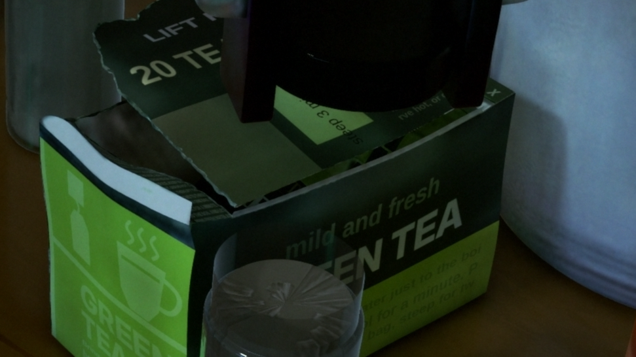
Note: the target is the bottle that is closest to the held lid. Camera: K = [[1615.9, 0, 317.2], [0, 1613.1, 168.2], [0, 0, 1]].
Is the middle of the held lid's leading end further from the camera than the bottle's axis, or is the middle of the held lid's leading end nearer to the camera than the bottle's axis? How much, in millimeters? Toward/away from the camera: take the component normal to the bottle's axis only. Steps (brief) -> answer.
Bottom at (352, 58), bottle at (285, 303)
Gap along the axis ≈ 83.9 mm
Pushed straight on, it lands at (316, 330)
Its miss has a component of 22.8 px nearer to the camera
Scale that way ≈ 2.5 px/mm
Offset = 22.8 / 2.5 = 9.1 mm
Final answer: Nearer, 9.1 mm
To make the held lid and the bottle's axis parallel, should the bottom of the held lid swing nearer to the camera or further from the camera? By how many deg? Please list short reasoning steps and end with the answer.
If it were straight, the held lid would be seen about 58° from end-on
It's seen about 59° from end-on
Its upper end leans 59 - 58 = 1° further from the camera, so its bottom points nearer to the camera
Final answer: Further, 1°
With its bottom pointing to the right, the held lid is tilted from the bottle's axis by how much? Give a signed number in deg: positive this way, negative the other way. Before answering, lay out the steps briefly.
Bottom at (352, 58)
10 mm back along its center line: (357, 21)
If it were straight, that would be at (357, 21)
The difference has a component of 0.0 px to the right
At about 4.41 px/mm, that's 0.0 / 4.41 = 0.0 mm
Its upper end leans asin(0.0 / 10) = 0° that way
Final answer: 0
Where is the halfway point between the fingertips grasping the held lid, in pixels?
(349, 97)
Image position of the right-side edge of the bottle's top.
(355, 312)
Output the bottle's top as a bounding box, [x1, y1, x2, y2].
[215, 258, 354, 351]
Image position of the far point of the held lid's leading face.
(357, 10)
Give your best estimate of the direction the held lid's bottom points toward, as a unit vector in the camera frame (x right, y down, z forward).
[-0.10, 0.81, 0.58]
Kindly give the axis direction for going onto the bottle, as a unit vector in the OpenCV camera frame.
[-0.10, 0.81, 0.58]
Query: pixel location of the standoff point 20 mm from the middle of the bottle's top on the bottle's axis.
(292, 244)
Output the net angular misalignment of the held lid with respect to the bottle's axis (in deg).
0°
